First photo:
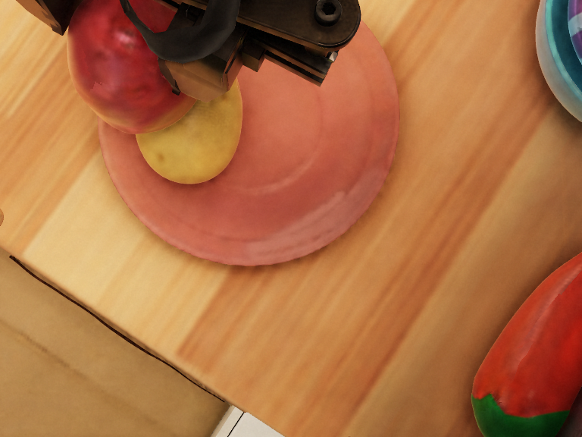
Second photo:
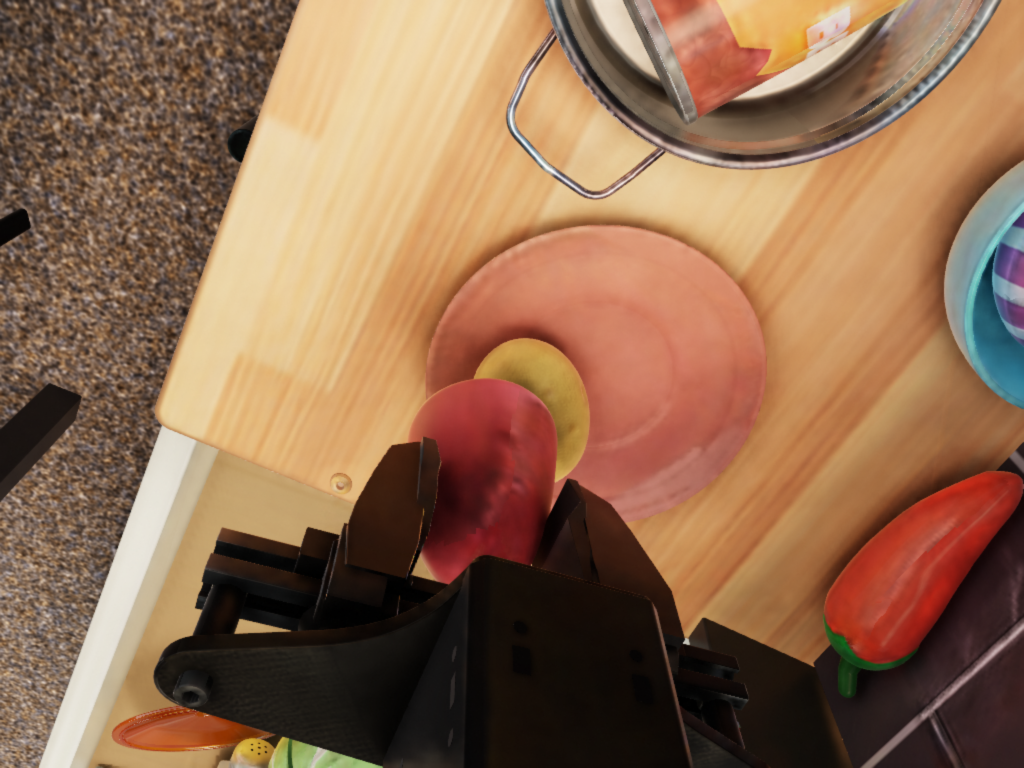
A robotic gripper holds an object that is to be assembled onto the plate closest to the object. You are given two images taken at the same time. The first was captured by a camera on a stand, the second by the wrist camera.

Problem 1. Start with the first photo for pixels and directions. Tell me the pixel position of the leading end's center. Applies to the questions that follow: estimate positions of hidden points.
(146, 64)

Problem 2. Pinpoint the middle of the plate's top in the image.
(249, 115)

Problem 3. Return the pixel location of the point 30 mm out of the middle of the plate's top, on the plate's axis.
(249, 88)

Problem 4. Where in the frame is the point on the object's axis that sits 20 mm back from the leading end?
(135, 52)

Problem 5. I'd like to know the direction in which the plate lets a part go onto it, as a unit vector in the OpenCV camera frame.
[-0.04, 0.15, 0.99]

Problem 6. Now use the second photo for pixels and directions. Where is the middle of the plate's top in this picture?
(594, 385)

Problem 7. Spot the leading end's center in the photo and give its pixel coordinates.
(485, 440)

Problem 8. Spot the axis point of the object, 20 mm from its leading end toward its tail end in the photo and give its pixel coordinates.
(481, 496)

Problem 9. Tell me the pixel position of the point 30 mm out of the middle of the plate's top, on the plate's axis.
(601, 440)

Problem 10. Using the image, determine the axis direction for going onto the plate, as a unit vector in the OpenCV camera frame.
[0.02, -0.48, 0.88]

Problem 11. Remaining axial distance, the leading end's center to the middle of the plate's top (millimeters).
33.8 mm

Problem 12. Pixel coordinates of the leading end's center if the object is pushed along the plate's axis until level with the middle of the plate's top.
(490, 377)

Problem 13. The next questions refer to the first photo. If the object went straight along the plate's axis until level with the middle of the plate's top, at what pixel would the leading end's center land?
(159, 97)

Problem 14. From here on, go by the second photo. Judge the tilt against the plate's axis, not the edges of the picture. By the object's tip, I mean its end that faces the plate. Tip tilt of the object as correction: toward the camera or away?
As correction, the tip should be tilted 9° away from the camera.

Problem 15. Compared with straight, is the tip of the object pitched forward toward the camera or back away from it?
The tip is pitched forward toward the camera.

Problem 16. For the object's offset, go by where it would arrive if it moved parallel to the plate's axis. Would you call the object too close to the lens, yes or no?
Yes

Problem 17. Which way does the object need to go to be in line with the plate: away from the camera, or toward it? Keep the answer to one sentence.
It needs to go away from the camera.

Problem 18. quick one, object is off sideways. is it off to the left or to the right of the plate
to the left

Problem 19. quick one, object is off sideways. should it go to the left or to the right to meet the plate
to the right

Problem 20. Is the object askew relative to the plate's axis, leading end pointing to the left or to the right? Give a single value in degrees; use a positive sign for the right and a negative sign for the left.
0
